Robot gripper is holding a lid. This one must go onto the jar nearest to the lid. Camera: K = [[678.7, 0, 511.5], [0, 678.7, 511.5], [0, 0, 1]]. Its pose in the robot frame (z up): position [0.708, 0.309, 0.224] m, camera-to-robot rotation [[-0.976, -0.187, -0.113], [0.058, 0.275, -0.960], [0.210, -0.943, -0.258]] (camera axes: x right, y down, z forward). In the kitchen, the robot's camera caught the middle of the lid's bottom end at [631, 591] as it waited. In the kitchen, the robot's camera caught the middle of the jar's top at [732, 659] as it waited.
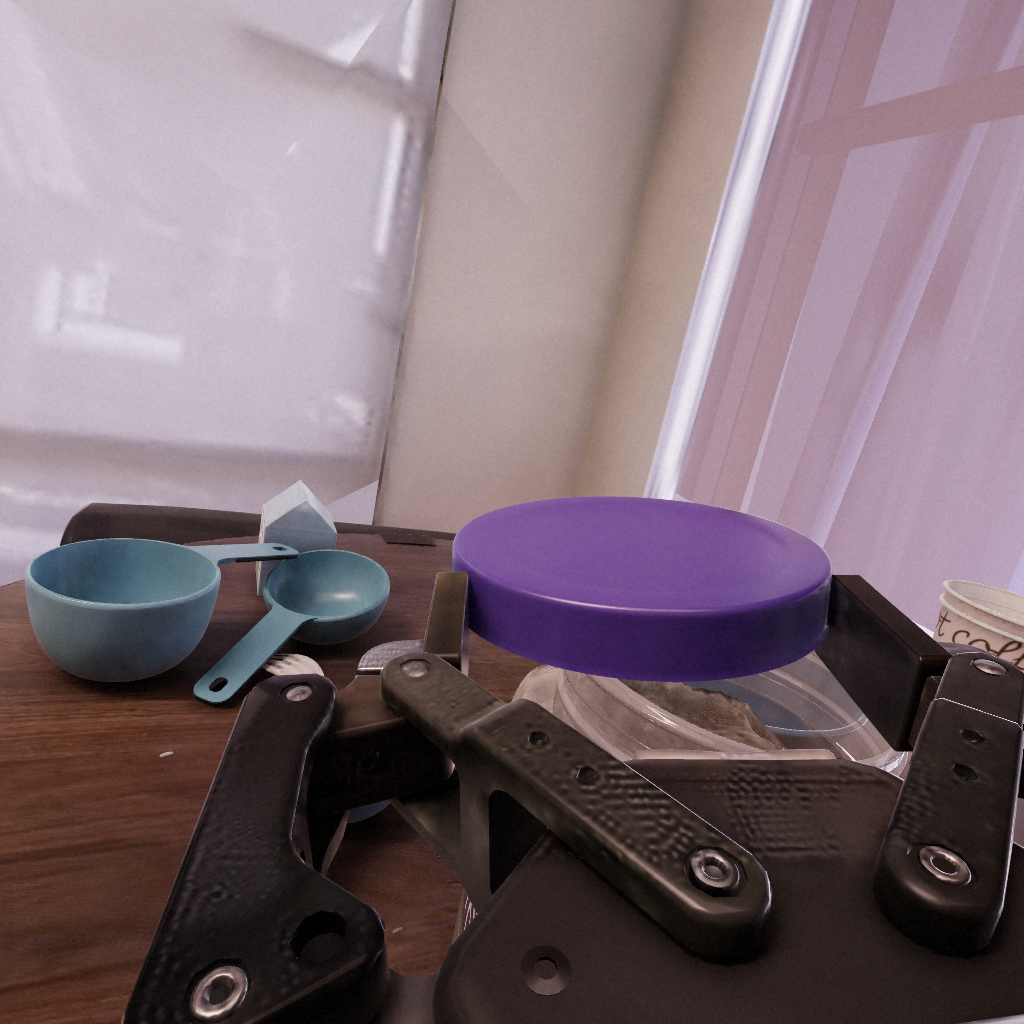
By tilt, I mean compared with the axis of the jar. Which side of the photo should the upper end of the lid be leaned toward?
The right.
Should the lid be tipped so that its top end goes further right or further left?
right
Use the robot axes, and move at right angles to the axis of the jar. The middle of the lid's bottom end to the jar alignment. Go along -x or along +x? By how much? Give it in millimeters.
-x, 29.1 mm
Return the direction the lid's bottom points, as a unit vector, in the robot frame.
[-0.20, 0.02, -0.98]
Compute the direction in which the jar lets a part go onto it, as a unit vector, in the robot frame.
[0.00, 0.00, -1.00]
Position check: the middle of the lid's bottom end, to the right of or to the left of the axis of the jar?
left
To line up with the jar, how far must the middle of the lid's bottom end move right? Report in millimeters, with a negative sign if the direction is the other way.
29.4
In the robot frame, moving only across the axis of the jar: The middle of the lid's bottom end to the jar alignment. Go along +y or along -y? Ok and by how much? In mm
+y, 6.8 mm
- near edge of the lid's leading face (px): [589, 674]
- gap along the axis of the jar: 11.1 mm
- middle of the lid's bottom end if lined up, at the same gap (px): [745, 621]
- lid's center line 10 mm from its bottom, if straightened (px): [641, 556]
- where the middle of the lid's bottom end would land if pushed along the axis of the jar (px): [620, 629]
